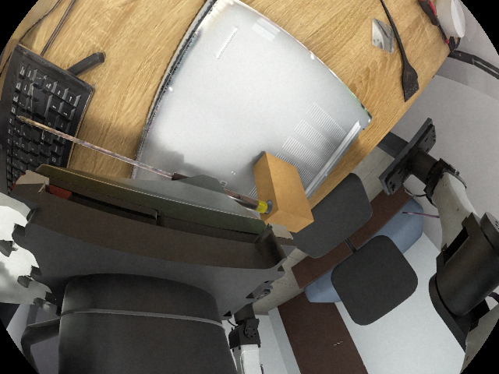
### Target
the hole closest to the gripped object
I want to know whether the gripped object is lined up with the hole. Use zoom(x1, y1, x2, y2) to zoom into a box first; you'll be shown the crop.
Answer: zoom(200, 180, 300, 280)
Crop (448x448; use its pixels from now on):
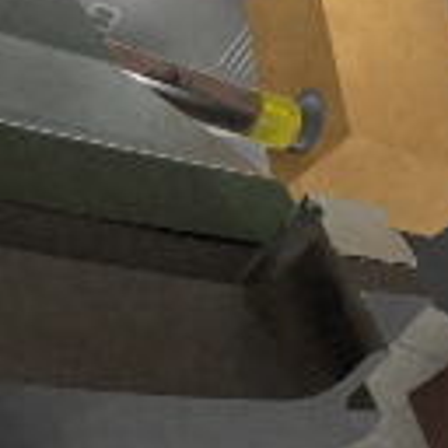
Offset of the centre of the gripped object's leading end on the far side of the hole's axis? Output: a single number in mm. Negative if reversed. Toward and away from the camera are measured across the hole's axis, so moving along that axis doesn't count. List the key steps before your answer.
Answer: Leading end at (289, 126), hole at (304, 121)
Gap along the axis ≈ 5.2 mm
Pushed straight in, it lands at (309, 132)
Its miss has a component of 8.6 px nearer to the camera
Scale that way ≈ 2.73 px/mm
Offset = 8.6 / 2.73 = 3.2 mm
So: -3.2
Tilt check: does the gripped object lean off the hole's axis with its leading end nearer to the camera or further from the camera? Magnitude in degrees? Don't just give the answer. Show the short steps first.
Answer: If it were straight, the gripped object would be seen about 56° from end-on
It's seen about 55° from end-on
Its tail end leans 56 - 55 = 1° nearer to the camera, so its leading end points further from the camera
So: 1° further
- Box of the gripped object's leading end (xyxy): [274, 103, 305, 150]
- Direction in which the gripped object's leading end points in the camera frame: [0.82, 0.31, 0.47]
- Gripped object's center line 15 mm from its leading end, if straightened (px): (228, 107)
